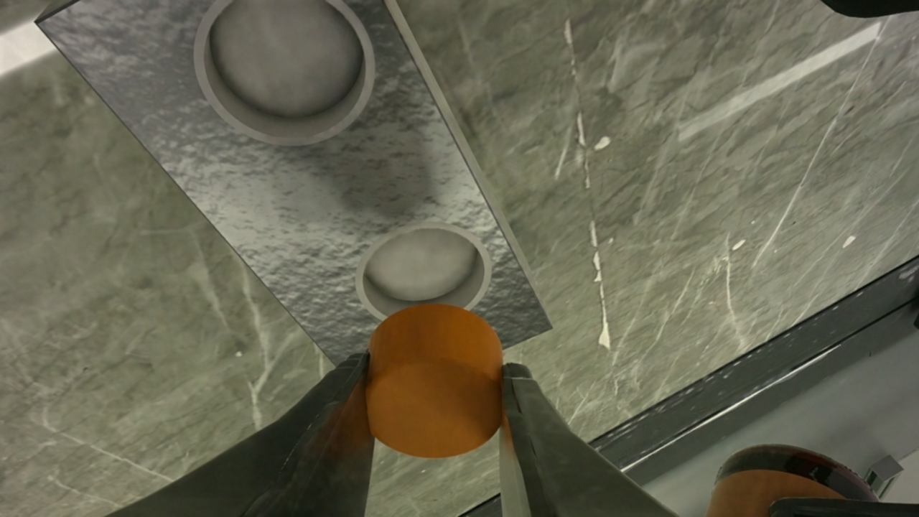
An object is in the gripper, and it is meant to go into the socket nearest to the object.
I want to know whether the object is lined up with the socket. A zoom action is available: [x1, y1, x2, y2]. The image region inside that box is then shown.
[230, 80, 600, 450]
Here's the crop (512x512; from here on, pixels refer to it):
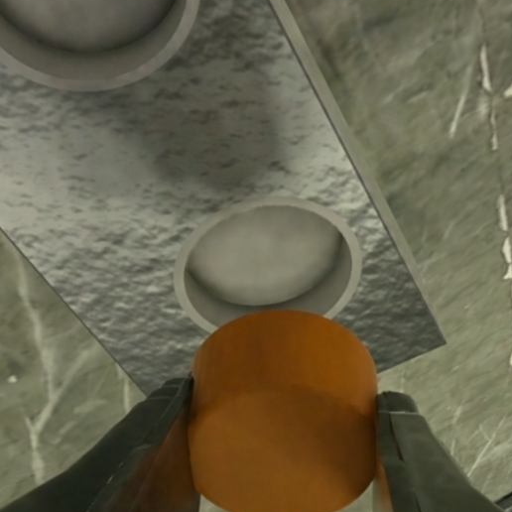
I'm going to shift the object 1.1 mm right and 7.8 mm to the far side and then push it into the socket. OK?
Not yet. Swing the object's rear end 8 degrees right and 5 degrees to the far side, pivoting on its leading end. Then make that move, and guide it straight in.
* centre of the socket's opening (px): (269, 274)
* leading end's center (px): (283, 383)
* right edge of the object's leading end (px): (376, 374)
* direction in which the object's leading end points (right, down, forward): [-0.01, -0.56, 0.83]
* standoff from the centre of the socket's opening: 35.1 mm
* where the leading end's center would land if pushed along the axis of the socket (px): (256, 242)
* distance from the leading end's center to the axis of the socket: 7.9 mm
